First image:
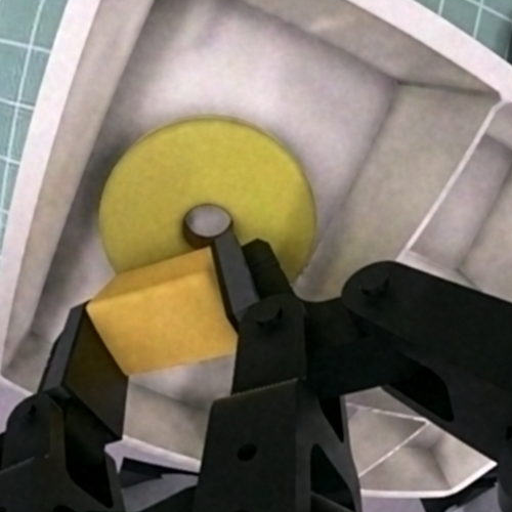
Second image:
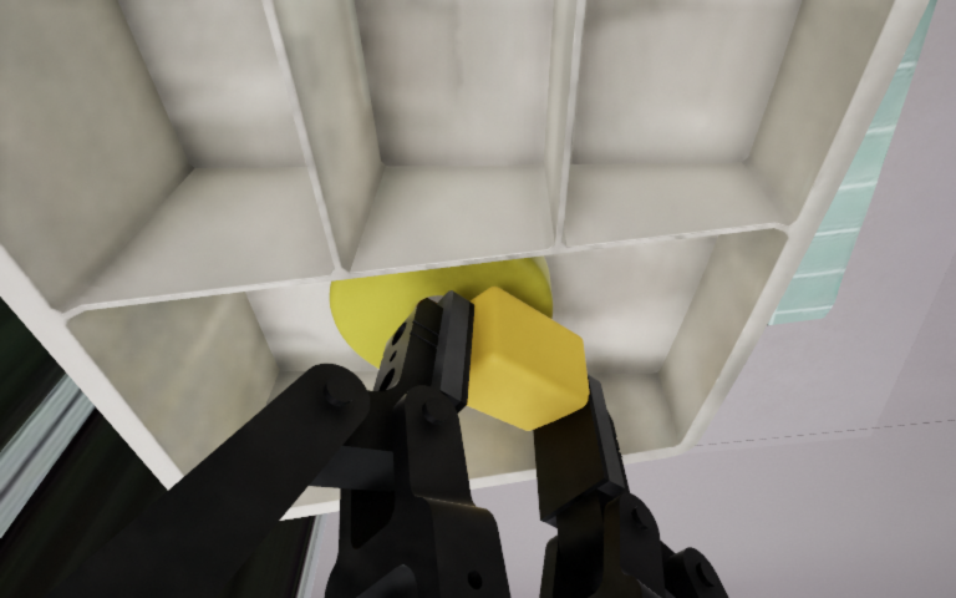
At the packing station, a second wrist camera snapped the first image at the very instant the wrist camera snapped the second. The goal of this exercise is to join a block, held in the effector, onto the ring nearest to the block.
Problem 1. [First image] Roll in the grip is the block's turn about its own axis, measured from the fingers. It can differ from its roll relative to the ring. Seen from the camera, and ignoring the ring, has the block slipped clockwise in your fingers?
Yes

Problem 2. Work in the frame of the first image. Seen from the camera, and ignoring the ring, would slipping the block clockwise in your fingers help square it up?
No

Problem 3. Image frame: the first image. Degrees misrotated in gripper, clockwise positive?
+6°

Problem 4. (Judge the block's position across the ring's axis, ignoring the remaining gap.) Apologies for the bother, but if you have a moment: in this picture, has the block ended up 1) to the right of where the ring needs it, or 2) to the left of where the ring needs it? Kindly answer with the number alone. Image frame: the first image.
2

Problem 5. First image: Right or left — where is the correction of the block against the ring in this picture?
Right

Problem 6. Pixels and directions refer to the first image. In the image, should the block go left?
No

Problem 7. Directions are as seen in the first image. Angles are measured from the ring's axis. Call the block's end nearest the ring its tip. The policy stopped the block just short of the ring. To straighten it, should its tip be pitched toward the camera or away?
Its tip should be pitched toward the camera.

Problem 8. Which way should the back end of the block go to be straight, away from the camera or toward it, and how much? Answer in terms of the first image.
Away from the camera, 3 degrees.

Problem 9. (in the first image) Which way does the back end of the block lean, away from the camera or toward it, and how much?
Toward the camera, 3 degrees.

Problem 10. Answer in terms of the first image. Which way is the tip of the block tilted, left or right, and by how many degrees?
Right, 9 degrees

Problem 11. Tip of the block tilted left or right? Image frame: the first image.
Right

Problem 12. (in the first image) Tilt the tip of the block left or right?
Left

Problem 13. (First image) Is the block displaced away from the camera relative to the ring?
Yes

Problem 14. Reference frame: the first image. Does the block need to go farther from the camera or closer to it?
Closer to the camera, by 19.6 mm.
